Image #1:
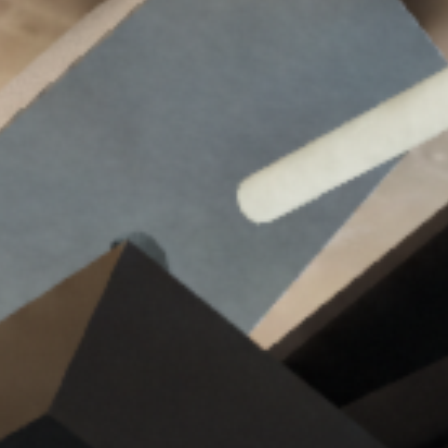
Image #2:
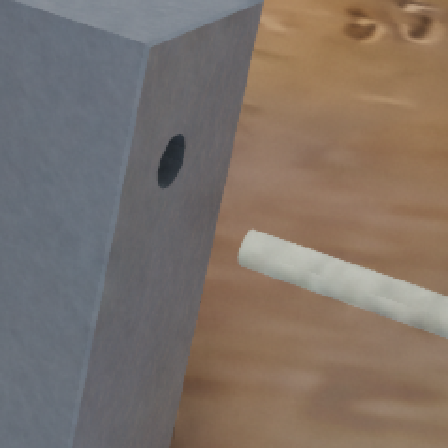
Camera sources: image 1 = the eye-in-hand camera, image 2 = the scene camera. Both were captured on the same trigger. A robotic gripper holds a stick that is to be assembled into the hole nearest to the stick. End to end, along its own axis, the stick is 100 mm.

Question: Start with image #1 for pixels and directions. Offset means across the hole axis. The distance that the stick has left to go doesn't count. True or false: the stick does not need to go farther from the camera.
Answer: True
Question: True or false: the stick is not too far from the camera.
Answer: False
